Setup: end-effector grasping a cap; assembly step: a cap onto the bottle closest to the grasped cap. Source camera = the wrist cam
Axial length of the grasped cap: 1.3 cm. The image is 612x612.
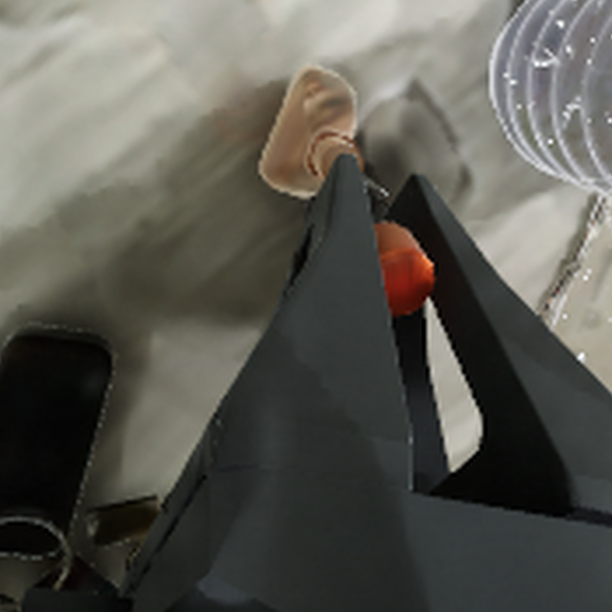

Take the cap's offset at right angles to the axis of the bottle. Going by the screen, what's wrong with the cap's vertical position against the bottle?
It's low
